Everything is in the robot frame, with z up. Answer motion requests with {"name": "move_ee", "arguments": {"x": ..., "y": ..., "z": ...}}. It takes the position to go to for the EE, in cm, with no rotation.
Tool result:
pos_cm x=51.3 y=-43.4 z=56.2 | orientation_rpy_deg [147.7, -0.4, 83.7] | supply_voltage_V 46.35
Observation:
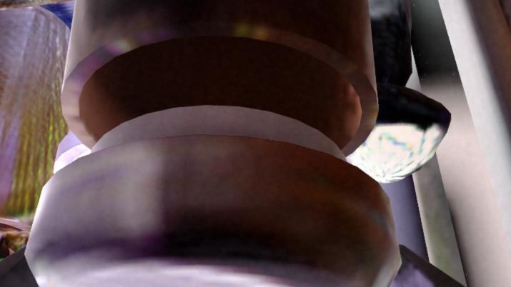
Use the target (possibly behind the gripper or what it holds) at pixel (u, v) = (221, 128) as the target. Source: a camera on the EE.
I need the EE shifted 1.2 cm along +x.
{"name": "move_ee", "arguments": {"x": 52.5, "y": -43.4, "z": 56.2}}
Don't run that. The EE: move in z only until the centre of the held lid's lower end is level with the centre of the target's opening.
{"name": "move_ee", "arguments": {"x": 51.3, "y": -43.4, "z": 54.9}}
